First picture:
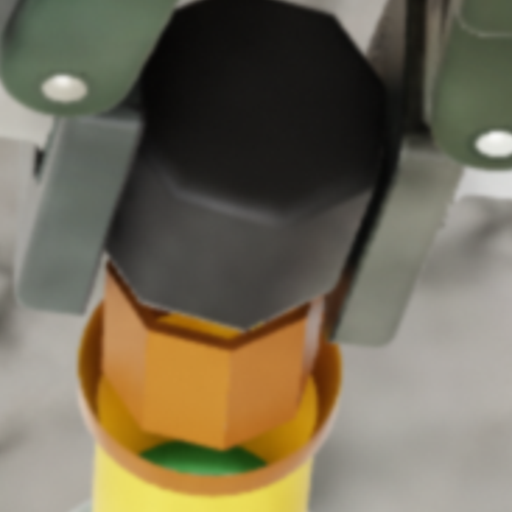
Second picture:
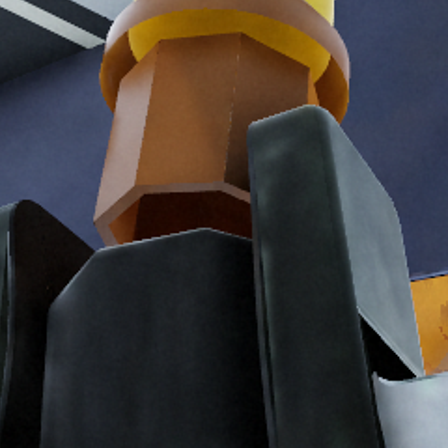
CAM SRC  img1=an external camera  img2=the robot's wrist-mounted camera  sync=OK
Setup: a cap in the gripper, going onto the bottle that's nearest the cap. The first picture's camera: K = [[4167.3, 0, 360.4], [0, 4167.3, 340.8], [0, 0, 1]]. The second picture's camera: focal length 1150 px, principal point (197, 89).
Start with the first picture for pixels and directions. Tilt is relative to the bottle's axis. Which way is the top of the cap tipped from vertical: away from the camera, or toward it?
toward

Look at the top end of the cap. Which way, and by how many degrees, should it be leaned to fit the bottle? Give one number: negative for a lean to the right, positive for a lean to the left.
+8°

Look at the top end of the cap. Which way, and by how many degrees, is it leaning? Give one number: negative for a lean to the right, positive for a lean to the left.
-8°
